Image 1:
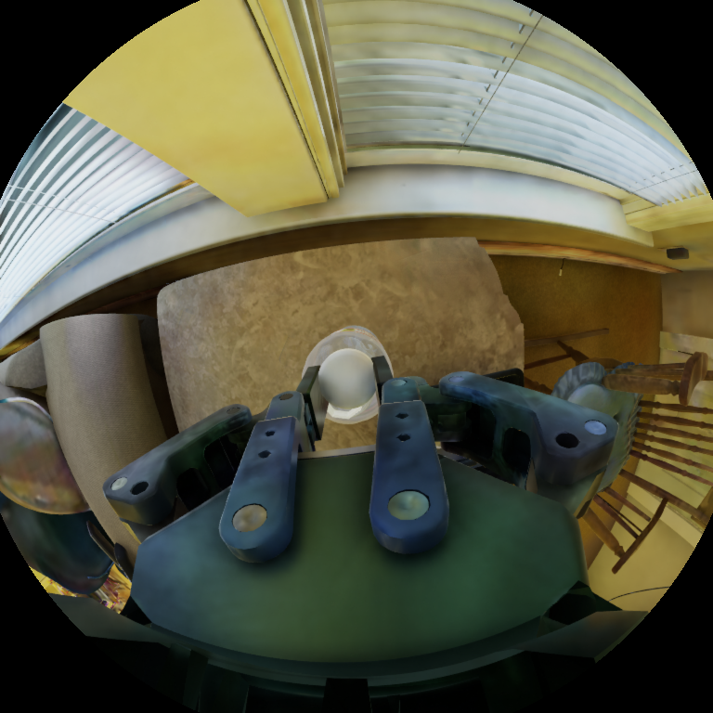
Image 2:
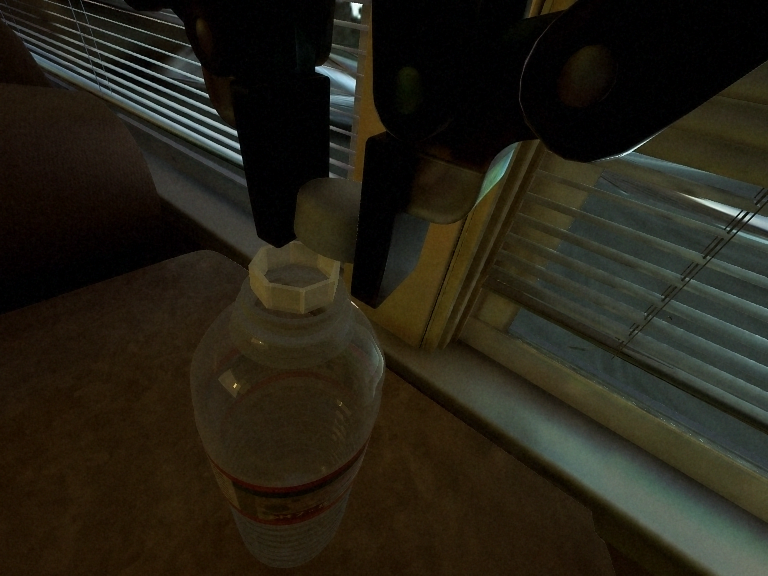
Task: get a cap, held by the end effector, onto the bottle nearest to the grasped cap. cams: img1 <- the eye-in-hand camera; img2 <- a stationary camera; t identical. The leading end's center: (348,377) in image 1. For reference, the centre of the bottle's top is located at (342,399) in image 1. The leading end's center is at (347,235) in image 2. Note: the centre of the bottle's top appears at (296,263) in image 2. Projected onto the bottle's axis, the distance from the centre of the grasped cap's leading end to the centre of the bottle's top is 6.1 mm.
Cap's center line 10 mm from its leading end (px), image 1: (347,380)
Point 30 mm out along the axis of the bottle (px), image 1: (336,421)
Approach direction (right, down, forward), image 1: [0.03, -0.16, 0.99]
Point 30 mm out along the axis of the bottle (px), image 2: (297,139)
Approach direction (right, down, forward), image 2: [-0.18, 0.77, 0.62]
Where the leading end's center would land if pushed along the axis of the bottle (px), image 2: (345,254)
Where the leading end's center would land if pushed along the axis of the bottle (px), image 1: (349,374)

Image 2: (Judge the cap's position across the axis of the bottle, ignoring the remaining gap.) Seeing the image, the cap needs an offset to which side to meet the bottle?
The left

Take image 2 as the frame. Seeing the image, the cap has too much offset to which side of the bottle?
The right

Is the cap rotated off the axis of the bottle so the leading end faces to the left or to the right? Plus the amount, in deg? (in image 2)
Left, 3.9°

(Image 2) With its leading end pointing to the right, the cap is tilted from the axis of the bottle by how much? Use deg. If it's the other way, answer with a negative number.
-3.9

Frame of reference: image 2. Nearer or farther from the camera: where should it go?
nearer

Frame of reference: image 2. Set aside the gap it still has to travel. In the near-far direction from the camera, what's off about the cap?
It's too far from the camera.

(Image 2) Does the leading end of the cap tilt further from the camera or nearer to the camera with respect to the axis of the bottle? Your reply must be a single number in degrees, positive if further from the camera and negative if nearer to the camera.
-1.6

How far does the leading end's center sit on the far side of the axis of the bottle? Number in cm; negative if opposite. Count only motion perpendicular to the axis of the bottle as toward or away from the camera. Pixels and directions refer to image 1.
-1.42

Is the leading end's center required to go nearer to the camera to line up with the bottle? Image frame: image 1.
No

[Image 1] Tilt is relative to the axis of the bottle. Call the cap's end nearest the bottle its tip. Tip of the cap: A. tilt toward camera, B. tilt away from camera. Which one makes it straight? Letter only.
A

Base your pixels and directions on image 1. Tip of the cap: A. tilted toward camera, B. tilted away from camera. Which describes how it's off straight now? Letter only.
B
